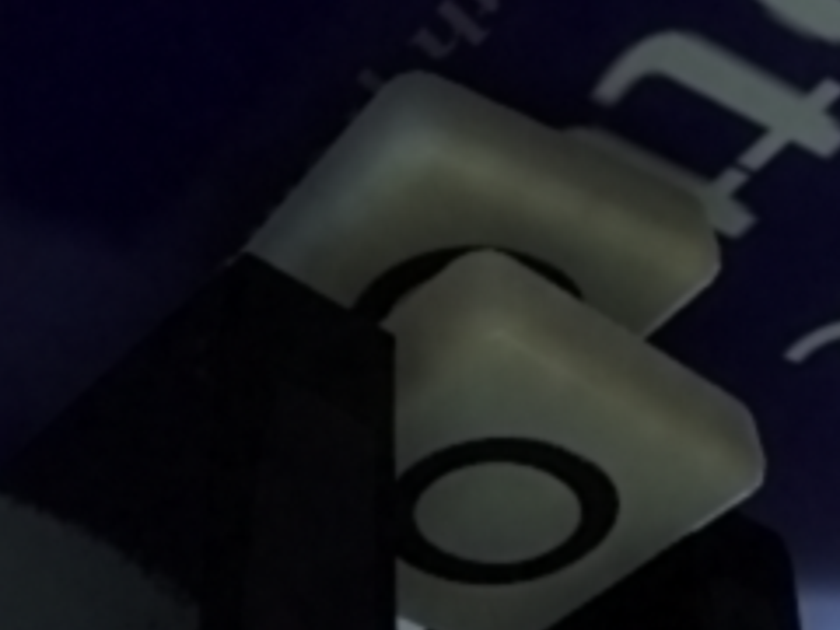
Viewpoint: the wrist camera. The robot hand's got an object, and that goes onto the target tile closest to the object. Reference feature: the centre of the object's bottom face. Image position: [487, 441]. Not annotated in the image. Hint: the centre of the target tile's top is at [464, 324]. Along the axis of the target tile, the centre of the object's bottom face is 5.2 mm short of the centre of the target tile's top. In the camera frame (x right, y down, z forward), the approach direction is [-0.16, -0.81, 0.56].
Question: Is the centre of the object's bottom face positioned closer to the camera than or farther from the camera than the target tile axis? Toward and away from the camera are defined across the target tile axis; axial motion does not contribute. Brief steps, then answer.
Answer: Leading end at [487, 441], target tile at [464, 324]
Gap along the axis ≈ 5.2 mm
Pushed straight on, it lands at [472, 356]
Its miss has a component of 33.0 px farther from the camera
Scale that way ≈ 12.41 px/mm
Offset = 33.0 / 12.41 = 2.7 mm
=> farther
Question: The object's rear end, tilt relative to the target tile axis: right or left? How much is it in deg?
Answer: 1° left
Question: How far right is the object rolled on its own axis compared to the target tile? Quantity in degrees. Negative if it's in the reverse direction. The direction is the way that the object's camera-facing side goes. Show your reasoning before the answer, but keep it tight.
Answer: Across its leading end, its midline runs from [357, 541] to [633, 329]
Matched to the target tile, that would run from [376, 548] to [613, 319]
So it's rolled about 7° right
=> 7
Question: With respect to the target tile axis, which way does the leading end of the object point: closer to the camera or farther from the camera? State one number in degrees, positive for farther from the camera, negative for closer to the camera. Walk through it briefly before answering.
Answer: If it were straight, the object would be seen about 56° from end-on
It's seen about 50° from end-on
Its rear end leans 56 - 50 = 6° closer to the camera, so its leading end points farther from the camera
=> 6
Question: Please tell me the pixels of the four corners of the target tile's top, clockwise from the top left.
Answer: [416, 126], [742, 269], [501, 473], [187, 379]
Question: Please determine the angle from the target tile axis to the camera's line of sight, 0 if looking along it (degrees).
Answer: 52
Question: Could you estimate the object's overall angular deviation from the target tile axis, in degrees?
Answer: 6
